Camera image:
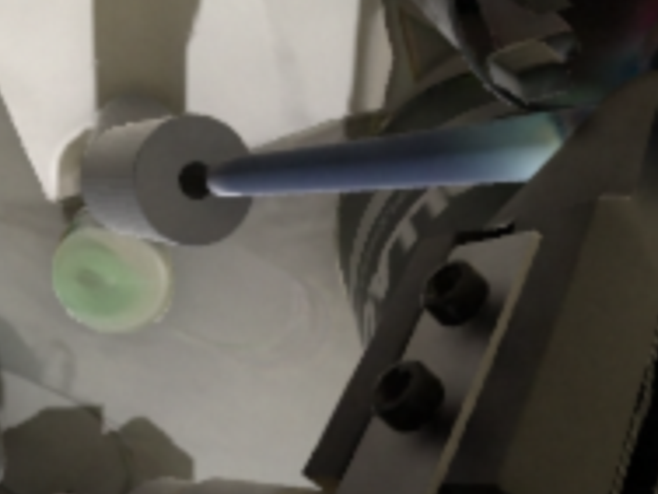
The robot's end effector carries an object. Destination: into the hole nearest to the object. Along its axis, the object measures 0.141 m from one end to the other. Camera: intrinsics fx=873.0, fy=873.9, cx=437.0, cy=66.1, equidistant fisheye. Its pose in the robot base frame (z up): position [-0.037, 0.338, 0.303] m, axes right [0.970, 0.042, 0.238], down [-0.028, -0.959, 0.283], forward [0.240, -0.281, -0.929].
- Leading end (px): x=221, y=177
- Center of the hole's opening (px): x=196, y=180
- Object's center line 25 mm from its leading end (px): x=272, y=173
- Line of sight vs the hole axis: 22 degrees
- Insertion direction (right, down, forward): [-0.61, 0.11, 0.79]
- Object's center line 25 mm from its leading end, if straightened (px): x=271, y=177
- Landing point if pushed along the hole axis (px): x=189, y=177

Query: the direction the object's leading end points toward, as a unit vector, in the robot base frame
[-0.42, -0.38, -0.82]

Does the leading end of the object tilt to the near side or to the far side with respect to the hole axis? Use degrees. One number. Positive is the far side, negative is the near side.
-1

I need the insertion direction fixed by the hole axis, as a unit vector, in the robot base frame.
[-0.41, -0.35, -0.84]

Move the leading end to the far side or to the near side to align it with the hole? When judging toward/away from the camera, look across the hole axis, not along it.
Far side

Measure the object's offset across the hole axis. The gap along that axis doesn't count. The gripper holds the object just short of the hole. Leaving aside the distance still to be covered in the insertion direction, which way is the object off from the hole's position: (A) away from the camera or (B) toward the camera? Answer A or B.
B

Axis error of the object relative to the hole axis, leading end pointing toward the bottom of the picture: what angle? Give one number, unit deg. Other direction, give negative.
2

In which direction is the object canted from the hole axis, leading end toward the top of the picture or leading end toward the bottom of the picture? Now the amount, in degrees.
2 degrees down

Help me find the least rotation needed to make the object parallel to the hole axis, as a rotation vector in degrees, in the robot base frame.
[2, -1, 0]
